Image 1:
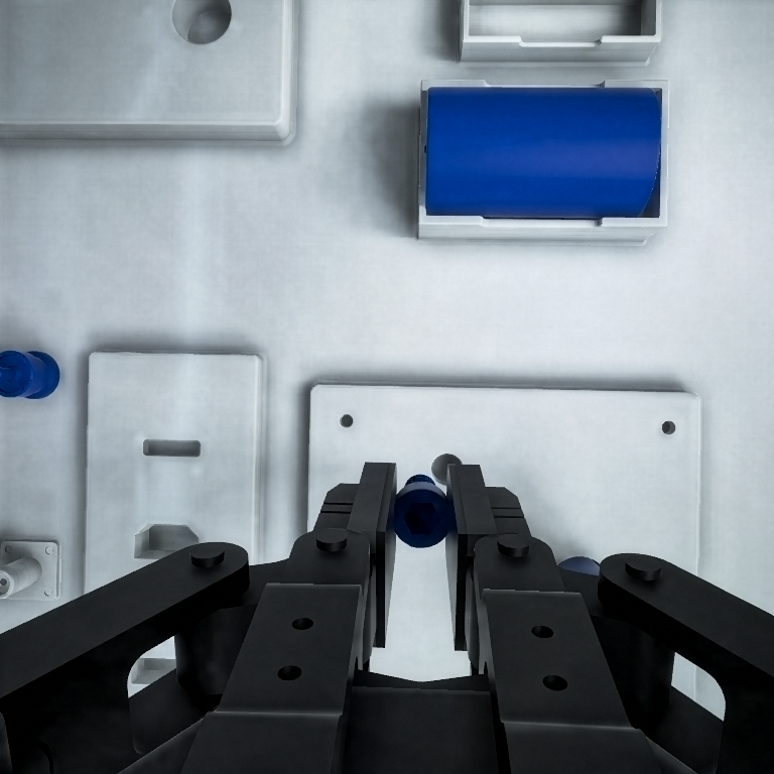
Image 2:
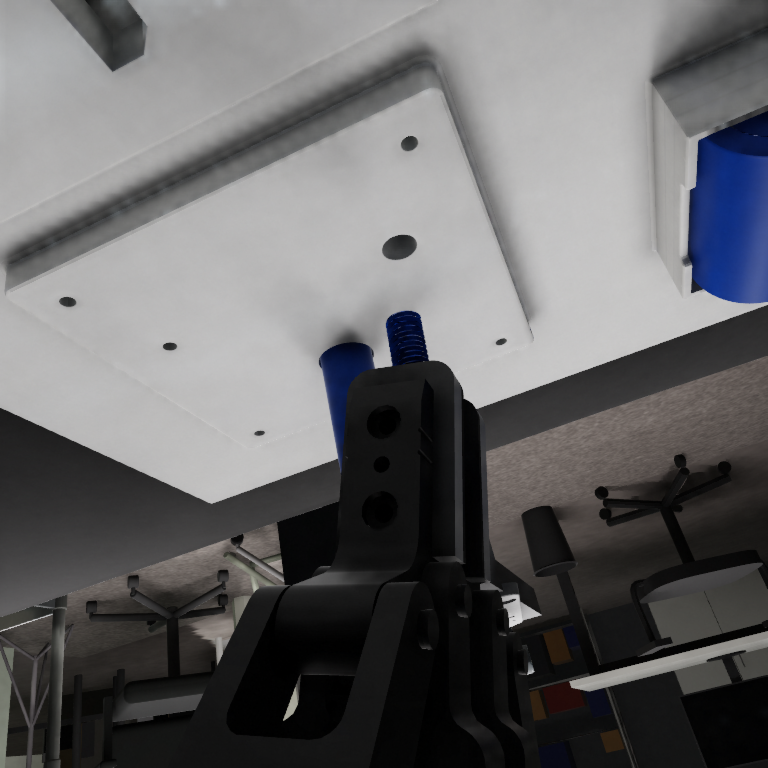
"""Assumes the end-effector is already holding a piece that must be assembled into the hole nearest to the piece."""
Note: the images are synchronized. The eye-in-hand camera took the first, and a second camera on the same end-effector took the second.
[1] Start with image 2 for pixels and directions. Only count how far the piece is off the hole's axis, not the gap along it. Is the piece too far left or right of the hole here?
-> left
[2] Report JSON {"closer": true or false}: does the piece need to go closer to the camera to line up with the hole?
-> {"closer": false}
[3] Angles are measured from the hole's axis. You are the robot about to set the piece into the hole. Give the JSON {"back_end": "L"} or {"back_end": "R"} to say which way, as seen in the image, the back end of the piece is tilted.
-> {"back_end": "L"}
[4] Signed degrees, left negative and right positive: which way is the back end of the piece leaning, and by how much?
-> -4°
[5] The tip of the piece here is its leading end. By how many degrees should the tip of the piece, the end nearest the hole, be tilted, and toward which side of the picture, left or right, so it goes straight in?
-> 4° to the left
